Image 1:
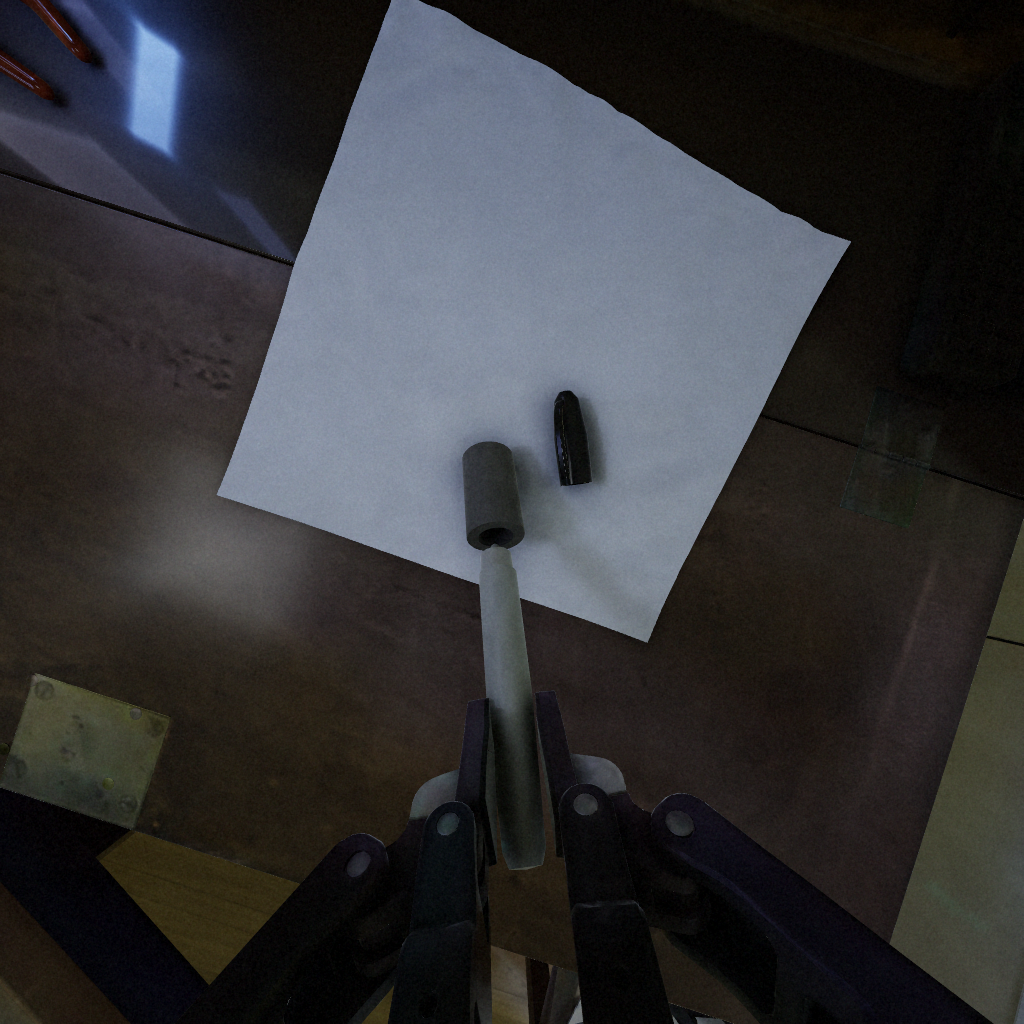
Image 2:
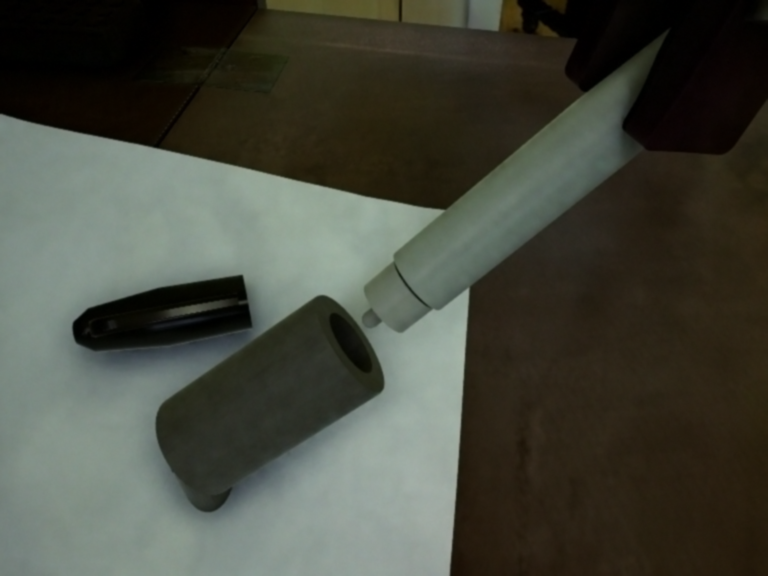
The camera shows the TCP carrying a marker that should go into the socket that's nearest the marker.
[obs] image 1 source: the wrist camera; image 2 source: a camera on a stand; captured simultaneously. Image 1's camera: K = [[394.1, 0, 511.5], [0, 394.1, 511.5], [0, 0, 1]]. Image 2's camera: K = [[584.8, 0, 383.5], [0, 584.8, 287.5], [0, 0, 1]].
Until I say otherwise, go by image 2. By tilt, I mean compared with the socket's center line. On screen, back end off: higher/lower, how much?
Higher, 5°

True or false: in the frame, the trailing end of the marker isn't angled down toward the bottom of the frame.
True

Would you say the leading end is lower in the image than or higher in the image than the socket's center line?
higher

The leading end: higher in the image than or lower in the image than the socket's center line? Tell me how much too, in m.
0.0018 m higher

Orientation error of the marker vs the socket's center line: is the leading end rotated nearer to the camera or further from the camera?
further

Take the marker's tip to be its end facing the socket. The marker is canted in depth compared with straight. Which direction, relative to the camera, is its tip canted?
Away from the camera

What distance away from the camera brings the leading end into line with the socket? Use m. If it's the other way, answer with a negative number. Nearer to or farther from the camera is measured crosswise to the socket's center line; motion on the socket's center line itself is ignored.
+0.0033
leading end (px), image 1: (494, 544)
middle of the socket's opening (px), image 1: (496, 537)
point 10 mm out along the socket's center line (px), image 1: (498, 556)
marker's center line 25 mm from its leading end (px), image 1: (499, 593)
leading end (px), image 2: (364, 324)
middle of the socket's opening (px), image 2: (351, 342)
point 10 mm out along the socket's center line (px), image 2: (385, 319)
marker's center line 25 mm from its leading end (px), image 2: (448, 256)
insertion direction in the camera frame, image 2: [-0.81, 0.55, 0.21]
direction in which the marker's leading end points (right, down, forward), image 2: [-0.74, 0.60, 0.31]
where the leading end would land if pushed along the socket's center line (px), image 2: (343, 338)
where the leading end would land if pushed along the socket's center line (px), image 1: (493, 533)
